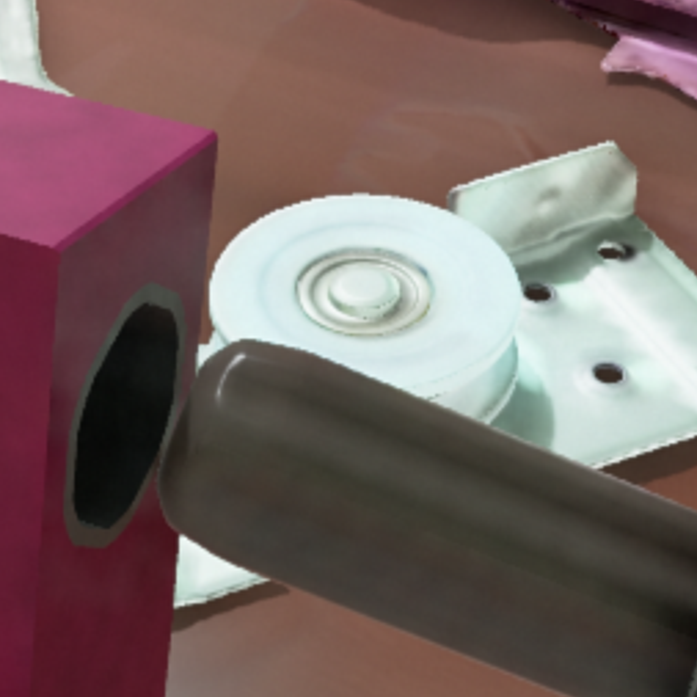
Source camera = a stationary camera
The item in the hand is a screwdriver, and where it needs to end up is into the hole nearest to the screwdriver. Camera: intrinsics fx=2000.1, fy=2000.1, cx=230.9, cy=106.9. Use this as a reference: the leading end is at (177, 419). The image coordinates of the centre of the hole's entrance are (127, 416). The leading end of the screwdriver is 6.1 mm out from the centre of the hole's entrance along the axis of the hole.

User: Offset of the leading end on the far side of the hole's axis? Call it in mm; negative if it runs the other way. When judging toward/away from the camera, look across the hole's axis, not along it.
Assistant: -3.7

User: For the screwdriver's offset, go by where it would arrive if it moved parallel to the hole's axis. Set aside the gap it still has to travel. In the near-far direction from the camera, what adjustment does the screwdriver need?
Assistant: Move it farther from the camera.
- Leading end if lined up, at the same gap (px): (187, 434)
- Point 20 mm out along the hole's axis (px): (329, 476)
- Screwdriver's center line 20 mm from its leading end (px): (386, 504)
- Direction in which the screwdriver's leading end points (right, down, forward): [-0.93, -0.37, 0.05]

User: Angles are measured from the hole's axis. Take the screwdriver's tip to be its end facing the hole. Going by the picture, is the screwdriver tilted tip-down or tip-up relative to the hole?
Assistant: tip-up

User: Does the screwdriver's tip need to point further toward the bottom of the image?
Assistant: Yes

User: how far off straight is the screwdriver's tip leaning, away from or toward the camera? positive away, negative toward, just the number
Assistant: -18°
